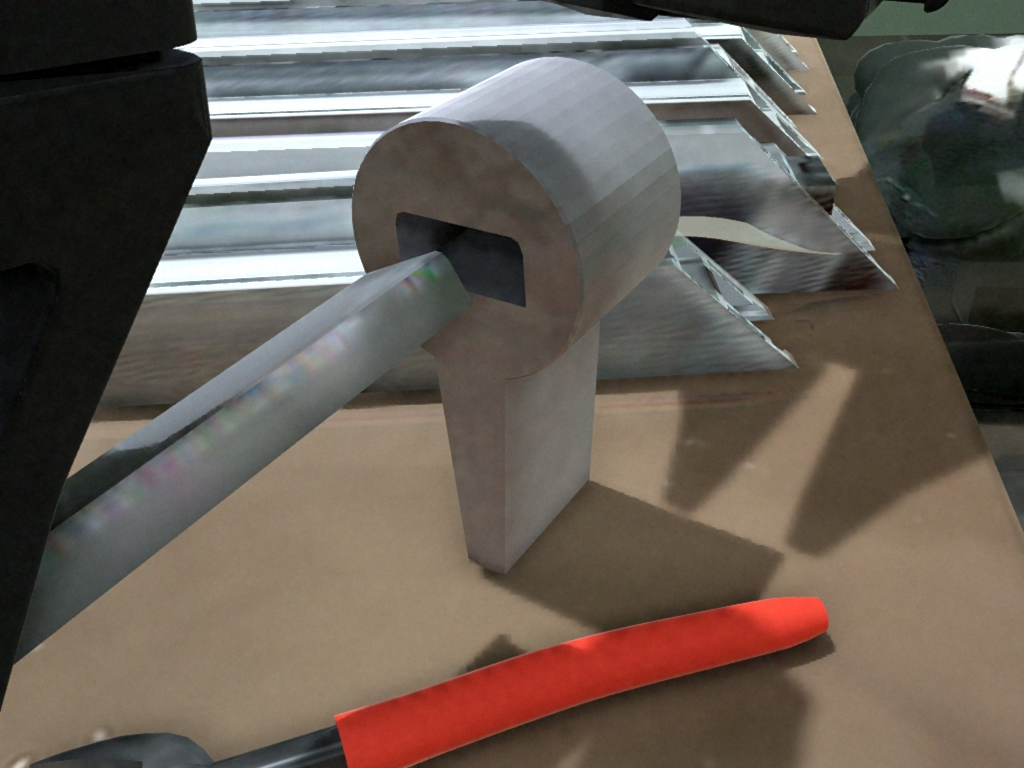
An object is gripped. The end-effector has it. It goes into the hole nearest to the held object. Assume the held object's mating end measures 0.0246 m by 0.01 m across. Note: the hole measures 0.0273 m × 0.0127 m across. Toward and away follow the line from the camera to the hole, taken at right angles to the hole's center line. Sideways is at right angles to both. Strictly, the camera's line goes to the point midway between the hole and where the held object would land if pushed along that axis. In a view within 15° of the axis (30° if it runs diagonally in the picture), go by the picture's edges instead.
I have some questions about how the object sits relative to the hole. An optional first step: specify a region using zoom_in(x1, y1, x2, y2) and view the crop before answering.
zoom_in(0, 80, 630, 710)
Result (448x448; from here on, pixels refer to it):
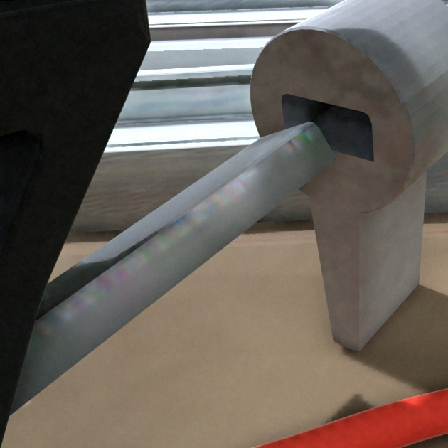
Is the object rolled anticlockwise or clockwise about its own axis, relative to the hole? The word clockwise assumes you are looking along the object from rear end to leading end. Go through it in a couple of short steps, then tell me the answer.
Across its leading end, its midline runs from x=284, y=129 to x=305, y=166
Matched to the hole, that would run from x=291, y=129 to x=298, y=165
So it's rolled about 28° anticlockwise
Answer: Anticlockwise
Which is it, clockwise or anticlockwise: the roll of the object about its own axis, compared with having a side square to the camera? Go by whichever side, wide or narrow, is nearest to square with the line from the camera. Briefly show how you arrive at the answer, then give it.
Across its leading end, its midline runs from x=284, y=129 to x=305, y=166
Square to the camera, that would run from x=282, y=130 to x=307, y=165
So it's rolled about 12° clockwise
Answer: Clockwise
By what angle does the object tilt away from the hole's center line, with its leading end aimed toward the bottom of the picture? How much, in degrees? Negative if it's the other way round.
-1
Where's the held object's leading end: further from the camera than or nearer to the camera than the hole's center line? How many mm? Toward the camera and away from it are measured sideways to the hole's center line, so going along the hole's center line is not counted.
0.4 mm further
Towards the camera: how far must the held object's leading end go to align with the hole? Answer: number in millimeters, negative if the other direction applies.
+0.4
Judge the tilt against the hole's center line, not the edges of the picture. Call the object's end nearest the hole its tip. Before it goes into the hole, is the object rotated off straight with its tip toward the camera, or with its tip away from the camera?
It's rotated with its tip toward the camera.
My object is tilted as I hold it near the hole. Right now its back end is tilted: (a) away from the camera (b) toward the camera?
a
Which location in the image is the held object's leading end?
x=295, y=148
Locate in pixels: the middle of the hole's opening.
x=326, y=126
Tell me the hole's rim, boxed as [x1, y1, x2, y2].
[280, 91, 374, 161]
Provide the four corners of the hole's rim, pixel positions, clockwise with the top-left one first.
x=280, y=91, x=371, y=114, x=374, y=161, x=285, y=137
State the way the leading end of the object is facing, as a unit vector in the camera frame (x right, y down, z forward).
[0.60, -0.54, 0.59]
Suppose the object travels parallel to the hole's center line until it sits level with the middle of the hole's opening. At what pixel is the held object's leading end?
x=325, y=127
